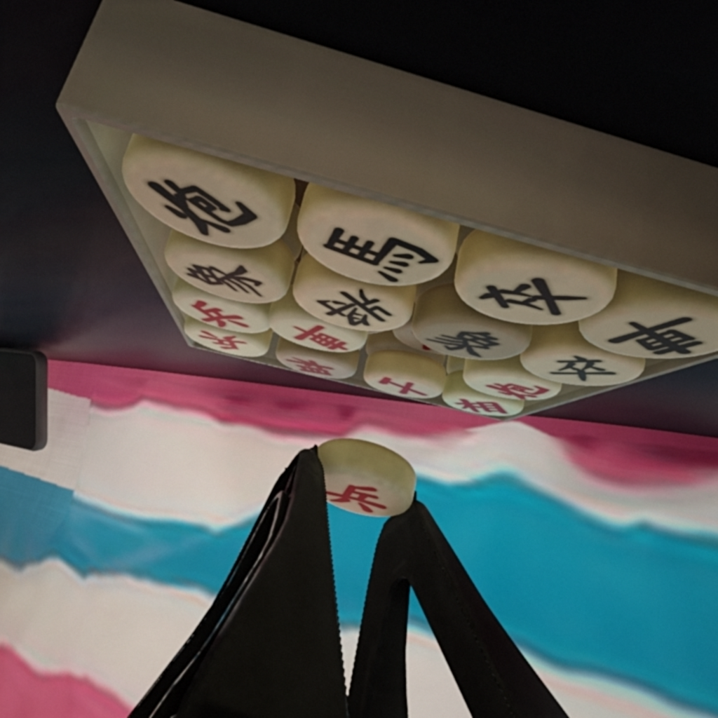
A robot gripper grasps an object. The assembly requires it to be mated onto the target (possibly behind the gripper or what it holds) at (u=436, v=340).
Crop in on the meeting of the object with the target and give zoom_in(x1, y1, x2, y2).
zoom_in(230, 260, 570, 600)
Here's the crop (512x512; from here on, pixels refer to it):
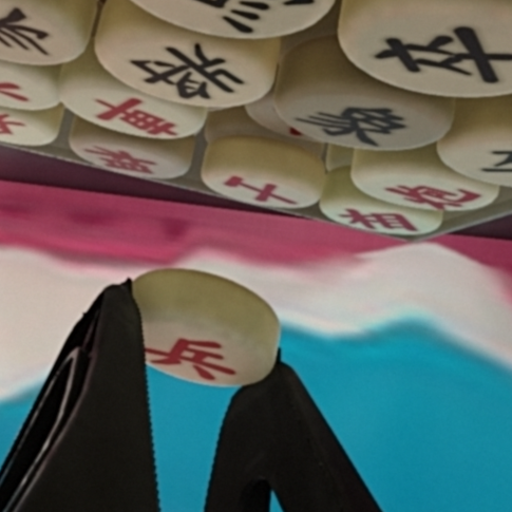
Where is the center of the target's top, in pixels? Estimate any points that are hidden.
(311, 121)
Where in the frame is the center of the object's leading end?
(204, 304)
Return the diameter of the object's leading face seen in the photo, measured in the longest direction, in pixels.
157 px
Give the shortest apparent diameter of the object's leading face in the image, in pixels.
67 px
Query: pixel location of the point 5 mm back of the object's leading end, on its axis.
(197, 331)
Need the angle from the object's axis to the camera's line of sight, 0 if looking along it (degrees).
65 degrees
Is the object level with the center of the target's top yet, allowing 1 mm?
no
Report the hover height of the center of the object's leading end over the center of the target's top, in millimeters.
38.1 mm
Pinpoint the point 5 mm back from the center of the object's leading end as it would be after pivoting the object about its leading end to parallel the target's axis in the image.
(198, 334)
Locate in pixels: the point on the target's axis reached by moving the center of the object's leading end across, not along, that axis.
(277, 323)
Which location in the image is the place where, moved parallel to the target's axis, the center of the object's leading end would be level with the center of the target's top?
(245, 96)
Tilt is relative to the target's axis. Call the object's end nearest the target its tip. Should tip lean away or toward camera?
toward
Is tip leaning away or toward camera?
away
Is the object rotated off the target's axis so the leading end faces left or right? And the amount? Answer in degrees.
right, 3 degrees
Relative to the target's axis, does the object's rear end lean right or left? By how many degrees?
left, 3 degrees
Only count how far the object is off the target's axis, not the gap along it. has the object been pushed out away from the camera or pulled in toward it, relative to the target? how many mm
pulled in toward the camera, 7.4 mm
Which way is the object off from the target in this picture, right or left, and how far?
Left, 12.8 mm
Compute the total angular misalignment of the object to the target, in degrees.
21 degrees
